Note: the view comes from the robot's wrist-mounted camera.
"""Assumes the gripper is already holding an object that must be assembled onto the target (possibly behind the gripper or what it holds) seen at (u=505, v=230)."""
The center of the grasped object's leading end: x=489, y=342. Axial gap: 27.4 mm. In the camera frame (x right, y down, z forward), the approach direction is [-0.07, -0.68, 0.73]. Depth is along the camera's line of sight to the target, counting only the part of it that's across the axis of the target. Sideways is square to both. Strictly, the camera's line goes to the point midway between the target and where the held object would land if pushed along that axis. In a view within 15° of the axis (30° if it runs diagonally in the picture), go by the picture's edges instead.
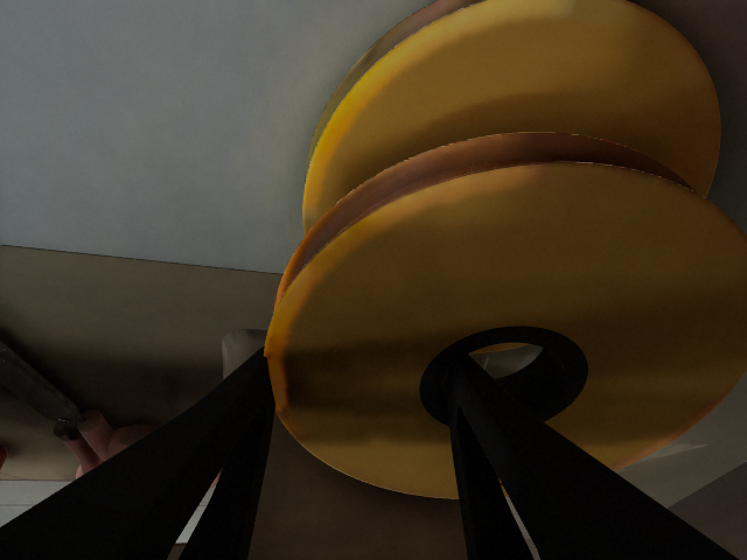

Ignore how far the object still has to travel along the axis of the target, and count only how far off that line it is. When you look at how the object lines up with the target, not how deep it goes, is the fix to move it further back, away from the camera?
No
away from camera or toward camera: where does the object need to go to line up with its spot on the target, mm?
toward camera, 12.7 mm
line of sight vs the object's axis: 48°
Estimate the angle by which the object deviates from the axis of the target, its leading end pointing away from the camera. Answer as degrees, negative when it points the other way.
+7
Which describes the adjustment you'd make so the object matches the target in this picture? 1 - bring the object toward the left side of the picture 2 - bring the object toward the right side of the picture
2
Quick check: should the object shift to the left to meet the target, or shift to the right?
It should shift to the right.
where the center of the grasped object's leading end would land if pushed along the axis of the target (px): x=467, y=277
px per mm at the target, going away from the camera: 2.5
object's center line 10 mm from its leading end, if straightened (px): x=499, y=371
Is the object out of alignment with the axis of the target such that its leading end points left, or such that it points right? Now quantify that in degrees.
1° right
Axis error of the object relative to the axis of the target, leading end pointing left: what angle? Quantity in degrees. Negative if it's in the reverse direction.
-1
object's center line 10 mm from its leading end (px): x=497, y=369
